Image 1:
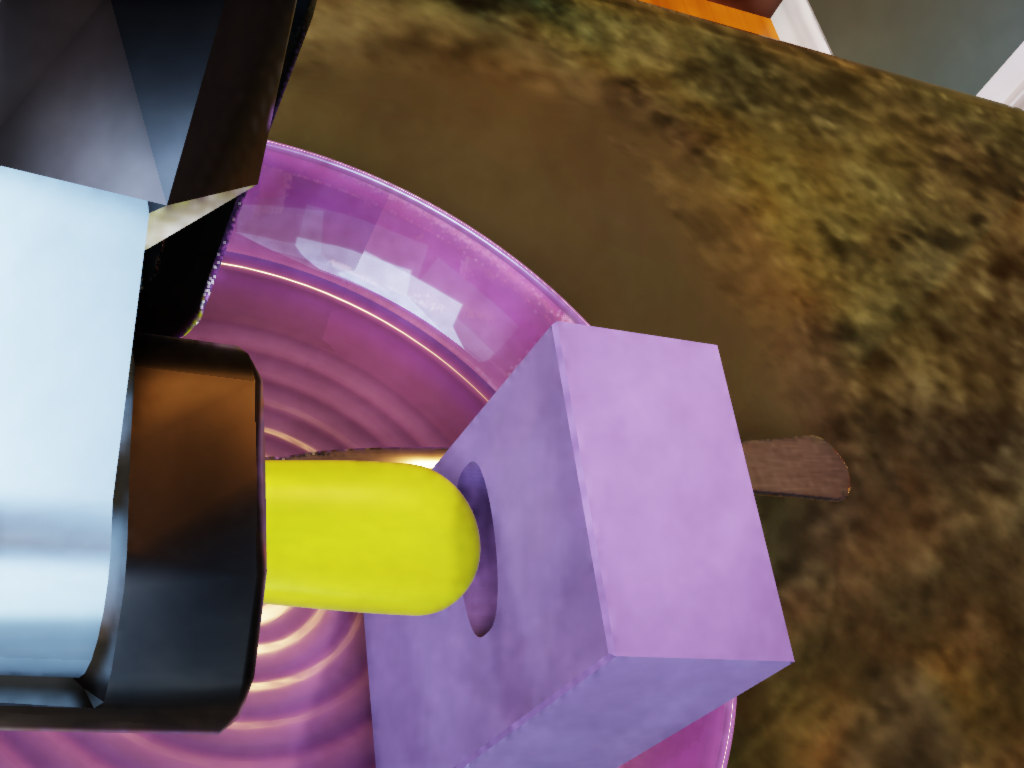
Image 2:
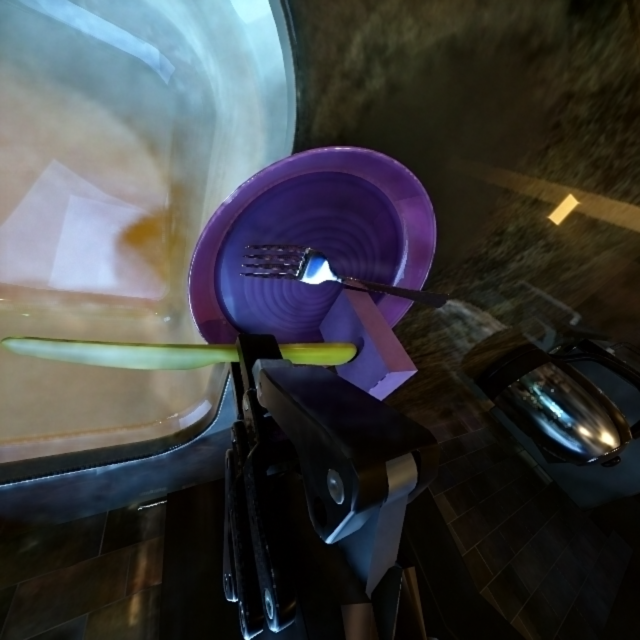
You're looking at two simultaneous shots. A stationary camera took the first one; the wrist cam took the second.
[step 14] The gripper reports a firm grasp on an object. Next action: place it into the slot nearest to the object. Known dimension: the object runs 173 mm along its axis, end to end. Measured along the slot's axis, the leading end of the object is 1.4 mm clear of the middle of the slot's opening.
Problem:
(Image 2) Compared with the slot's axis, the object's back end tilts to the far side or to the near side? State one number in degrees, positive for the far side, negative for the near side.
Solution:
1
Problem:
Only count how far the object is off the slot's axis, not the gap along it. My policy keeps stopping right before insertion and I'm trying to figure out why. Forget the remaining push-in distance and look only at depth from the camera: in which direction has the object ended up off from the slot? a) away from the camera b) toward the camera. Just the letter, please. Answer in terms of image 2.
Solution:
b
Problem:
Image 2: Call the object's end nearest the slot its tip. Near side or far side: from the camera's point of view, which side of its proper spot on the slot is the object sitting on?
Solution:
Near side
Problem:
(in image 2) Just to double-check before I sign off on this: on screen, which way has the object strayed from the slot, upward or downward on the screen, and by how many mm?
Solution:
Downward, 3.4 mm
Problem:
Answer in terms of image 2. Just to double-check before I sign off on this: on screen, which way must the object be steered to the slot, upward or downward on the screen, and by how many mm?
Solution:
Upward, 3.4 mm
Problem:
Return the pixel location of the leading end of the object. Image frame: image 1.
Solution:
(478, 540)
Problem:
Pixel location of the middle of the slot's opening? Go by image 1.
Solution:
(475, 547)
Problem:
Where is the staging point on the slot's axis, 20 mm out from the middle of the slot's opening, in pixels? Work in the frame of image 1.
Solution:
(349, 538)
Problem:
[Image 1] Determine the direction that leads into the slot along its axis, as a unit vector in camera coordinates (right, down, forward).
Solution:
[0.90, 0.11, 0.43]
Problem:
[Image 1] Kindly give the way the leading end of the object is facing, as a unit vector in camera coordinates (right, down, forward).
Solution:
[0.91, 0.10, 0.41]
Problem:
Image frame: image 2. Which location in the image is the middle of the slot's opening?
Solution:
(353, 349)
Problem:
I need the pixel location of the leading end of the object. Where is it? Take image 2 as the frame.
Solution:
(353, 354)
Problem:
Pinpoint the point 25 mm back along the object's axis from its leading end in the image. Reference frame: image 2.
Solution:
(325, 353)
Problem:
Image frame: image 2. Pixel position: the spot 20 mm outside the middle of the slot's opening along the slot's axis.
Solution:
(332, 349)
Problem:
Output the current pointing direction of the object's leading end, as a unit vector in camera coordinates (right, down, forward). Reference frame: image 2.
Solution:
[0.86, 0.08, 0.50]
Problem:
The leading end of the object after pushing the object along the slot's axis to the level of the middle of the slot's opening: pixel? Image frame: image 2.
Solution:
(355, 354)
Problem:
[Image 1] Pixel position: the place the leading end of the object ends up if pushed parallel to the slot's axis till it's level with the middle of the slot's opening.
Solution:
(486, 541)
